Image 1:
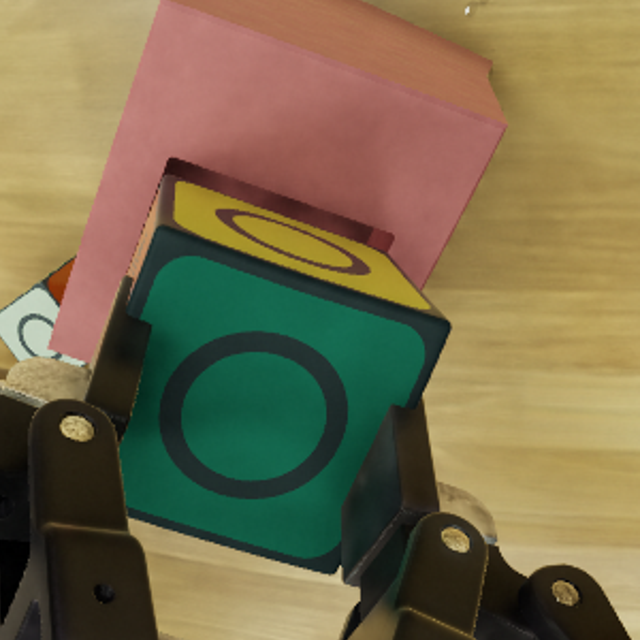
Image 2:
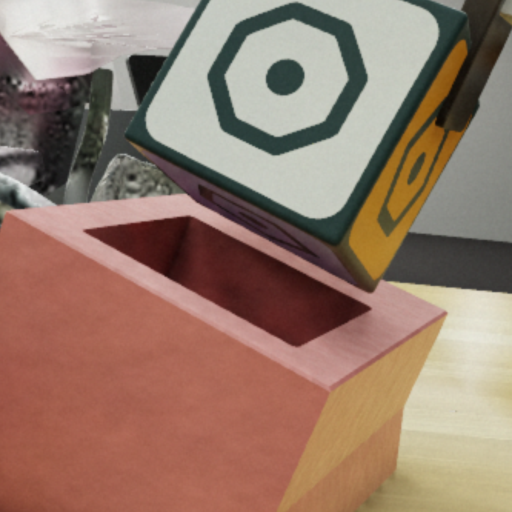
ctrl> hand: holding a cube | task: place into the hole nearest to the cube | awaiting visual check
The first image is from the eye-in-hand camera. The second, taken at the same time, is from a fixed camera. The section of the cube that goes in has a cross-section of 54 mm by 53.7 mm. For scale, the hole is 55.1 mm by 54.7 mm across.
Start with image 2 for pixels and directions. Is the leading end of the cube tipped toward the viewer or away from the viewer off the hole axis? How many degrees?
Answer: 19° toward
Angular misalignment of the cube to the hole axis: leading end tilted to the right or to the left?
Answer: left
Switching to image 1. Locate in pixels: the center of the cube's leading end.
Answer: [236, 321]
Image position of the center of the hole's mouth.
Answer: [243, 290]
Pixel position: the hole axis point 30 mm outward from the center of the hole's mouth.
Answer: [232, 368]
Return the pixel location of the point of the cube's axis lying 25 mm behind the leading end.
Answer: [243, 358]
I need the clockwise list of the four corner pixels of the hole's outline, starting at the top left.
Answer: [168, 155], [397, 235], [308, 404], [103, 336]
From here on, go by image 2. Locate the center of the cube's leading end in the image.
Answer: [253, 220]
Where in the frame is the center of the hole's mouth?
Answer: [235, 271]
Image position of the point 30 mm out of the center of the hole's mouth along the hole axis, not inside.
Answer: [283, 153]
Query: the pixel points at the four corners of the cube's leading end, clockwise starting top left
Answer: [119, 135], [335, 246], [373, 296], [193, 201]
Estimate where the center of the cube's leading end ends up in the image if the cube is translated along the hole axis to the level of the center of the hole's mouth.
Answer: [233, 270]
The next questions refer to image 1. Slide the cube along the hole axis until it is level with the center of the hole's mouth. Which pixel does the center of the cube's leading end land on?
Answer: [241, 289]
